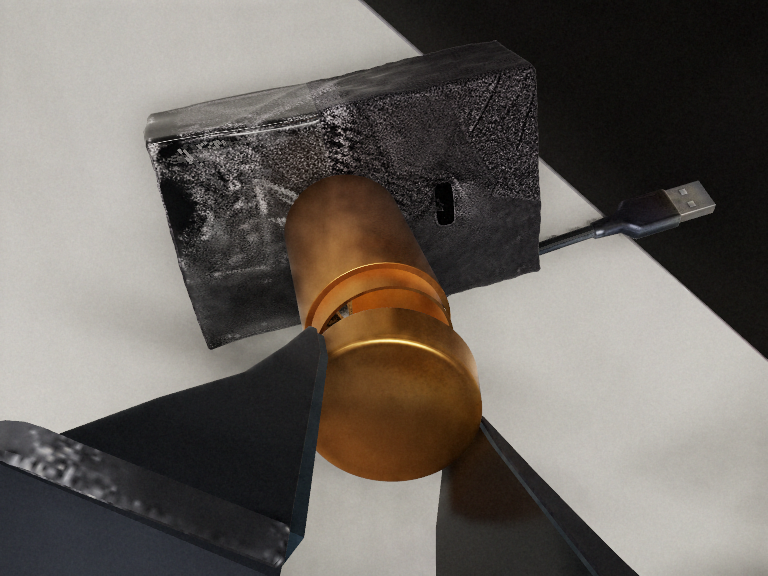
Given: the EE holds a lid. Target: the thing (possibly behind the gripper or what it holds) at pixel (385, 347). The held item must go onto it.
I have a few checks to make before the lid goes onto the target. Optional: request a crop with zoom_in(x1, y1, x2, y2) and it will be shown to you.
zoom_in(160, 150, 530, 520)
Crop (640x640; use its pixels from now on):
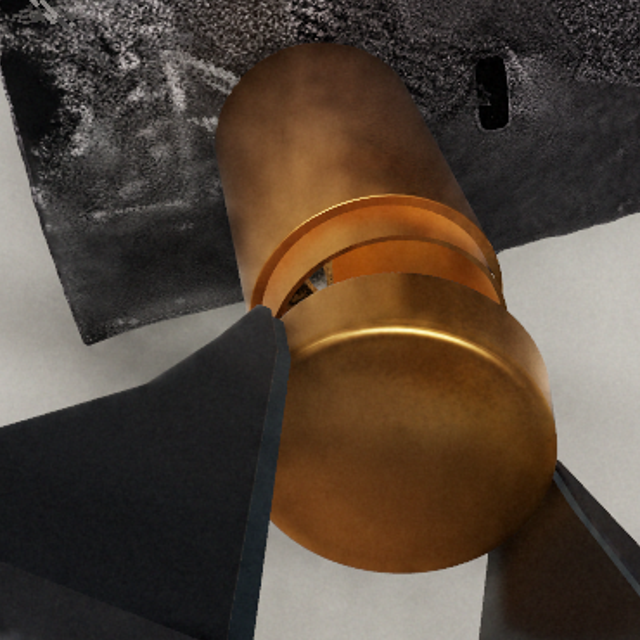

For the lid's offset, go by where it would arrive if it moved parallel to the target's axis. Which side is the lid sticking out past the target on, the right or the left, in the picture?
left

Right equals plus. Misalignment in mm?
-1 mm

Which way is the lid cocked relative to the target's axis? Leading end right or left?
Right

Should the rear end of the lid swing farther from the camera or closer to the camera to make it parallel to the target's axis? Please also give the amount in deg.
5° farther

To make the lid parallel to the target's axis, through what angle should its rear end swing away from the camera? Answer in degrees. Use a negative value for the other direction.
5

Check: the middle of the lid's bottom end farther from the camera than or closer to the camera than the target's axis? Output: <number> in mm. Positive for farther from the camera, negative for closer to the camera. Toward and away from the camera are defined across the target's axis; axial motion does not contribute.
-5

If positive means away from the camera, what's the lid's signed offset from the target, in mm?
-5 mm

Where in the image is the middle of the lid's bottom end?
(399, 400)

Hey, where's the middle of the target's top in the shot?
(390, 341)

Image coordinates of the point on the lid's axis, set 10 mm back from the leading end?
(397, 457)

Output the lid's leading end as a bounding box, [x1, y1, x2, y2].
[249, 271, 549, 515]

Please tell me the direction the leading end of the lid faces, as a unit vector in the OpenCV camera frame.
[0.03, -0.49, 0.87]

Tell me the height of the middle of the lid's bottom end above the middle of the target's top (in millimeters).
17

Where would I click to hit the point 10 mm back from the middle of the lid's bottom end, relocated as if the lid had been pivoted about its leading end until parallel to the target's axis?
(419, 458)

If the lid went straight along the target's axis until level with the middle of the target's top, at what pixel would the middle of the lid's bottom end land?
(370, 315)

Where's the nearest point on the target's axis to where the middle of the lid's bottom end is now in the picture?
(420, 427)
